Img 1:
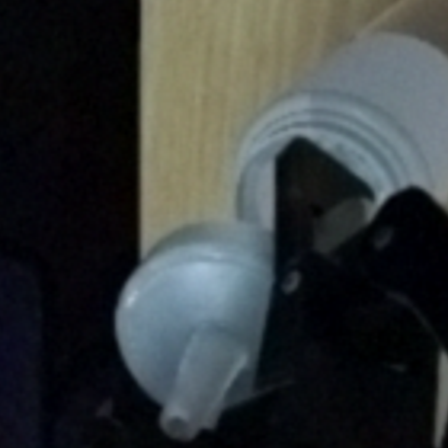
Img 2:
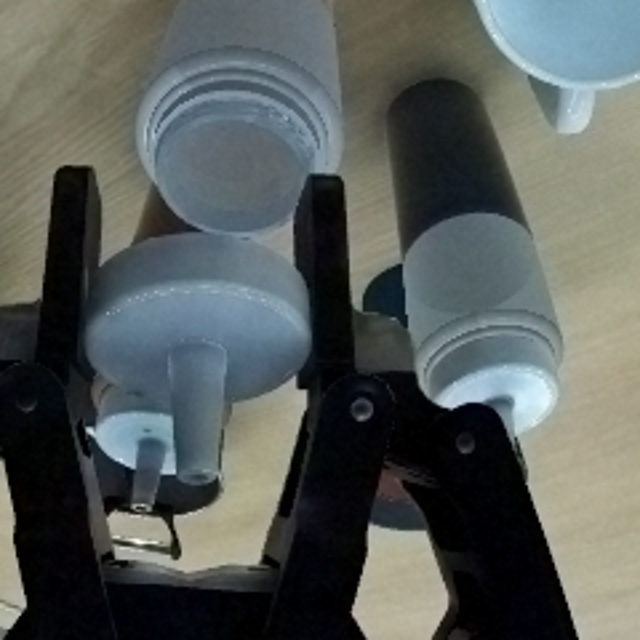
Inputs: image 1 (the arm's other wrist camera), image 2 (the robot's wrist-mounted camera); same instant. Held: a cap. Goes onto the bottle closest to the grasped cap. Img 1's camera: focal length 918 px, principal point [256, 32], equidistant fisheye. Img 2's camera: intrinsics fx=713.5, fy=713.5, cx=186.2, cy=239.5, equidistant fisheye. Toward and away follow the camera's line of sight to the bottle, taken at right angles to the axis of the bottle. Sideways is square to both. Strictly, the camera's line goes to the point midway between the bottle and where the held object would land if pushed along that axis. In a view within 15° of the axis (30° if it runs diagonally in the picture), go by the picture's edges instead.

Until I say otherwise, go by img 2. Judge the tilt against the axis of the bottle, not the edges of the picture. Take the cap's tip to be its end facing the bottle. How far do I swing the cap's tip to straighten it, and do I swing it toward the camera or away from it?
5.9°, away from the camera
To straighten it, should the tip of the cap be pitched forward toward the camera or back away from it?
The tip should be pitched back away from the camera.
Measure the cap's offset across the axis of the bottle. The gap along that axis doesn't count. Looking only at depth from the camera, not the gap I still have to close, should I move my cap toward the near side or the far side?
Toward the near side.
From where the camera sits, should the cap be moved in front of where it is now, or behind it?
in front
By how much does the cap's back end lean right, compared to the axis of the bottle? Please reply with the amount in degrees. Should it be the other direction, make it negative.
7.5
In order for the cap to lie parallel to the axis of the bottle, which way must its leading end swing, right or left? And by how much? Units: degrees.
right, 7.5°
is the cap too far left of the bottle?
yes
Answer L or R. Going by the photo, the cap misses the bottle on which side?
L
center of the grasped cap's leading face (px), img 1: [235, 316]
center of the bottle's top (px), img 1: [306, 219]
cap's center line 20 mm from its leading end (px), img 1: [203, 377]
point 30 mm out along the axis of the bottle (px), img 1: [248, 286]
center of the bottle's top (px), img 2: [233, 179]
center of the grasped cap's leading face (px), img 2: [197, 305]
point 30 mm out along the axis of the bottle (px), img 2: [218, 278]
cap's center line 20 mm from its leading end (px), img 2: [197, 402]
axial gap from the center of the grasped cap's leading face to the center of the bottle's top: 35.1 mm
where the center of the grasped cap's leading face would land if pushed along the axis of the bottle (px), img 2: [217, 186]
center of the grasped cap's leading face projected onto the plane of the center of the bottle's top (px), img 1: [304, 235]
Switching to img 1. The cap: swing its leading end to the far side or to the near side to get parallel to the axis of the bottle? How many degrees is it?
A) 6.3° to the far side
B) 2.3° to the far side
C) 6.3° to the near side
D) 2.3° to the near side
C
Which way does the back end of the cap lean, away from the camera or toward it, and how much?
Toward the camera, 6.3 degrees.
